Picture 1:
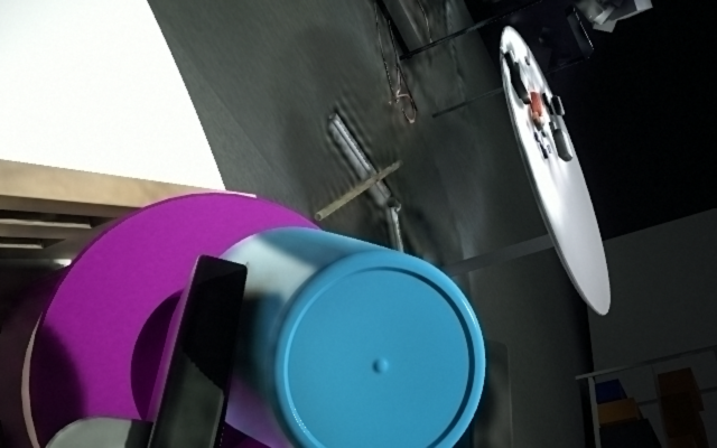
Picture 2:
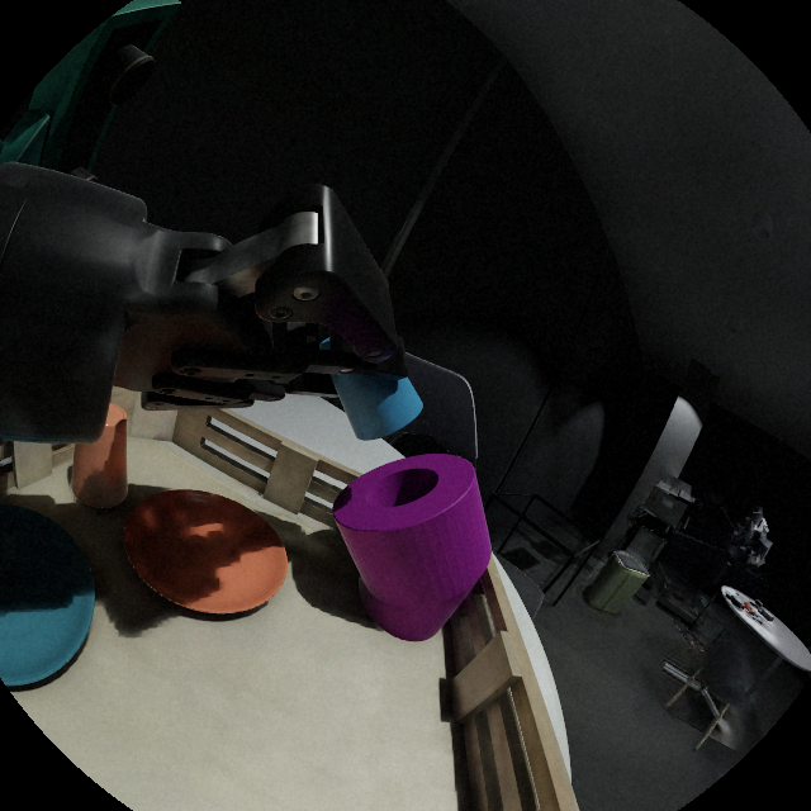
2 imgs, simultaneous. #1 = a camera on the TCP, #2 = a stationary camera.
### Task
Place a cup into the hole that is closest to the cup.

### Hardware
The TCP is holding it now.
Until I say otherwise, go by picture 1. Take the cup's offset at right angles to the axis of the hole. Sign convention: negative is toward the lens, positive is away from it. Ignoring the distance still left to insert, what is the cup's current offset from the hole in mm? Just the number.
3.9
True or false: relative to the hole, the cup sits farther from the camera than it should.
True
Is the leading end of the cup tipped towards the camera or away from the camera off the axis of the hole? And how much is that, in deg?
8 degrees away
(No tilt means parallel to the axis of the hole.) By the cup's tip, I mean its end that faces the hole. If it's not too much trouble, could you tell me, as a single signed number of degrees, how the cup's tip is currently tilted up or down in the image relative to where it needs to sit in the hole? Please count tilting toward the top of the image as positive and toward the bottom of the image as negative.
+8°
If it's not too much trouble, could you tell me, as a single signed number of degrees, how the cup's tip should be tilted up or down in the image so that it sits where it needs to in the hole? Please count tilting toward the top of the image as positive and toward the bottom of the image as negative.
-8°
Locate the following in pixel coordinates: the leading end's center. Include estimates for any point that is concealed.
(293, 333)
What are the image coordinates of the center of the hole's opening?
(226, 370)
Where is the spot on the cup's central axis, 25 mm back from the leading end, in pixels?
(326, 345)
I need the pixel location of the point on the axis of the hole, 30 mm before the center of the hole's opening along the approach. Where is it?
(264, 364)
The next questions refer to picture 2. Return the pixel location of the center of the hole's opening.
(401, 486)
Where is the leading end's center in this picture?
(389, 419)
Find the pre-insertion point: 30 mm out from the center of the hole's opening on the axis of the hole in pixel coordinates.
(386, 439)
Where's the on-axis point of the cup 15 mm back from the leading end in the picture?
(377, 395)
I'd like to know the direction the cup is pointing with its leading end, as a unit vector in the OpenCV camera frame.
[0.41, 0.85, 0.34]
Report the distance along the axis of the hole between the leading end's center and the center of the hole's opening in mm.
39.1 mm
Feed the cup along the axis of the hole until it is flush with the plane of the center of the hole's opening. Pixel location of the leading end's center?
(408, 481)
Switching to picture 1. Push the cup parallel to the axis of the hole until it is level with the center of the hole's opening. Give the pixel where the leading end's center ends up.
(238, 347)
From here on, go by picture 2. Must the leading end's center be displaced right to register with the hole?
No
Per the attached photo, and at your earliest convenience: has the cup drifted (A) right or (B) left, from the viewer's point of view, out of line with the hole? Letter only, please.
A
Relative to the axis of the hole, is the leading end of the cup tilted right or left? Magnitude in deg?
9 degrees right
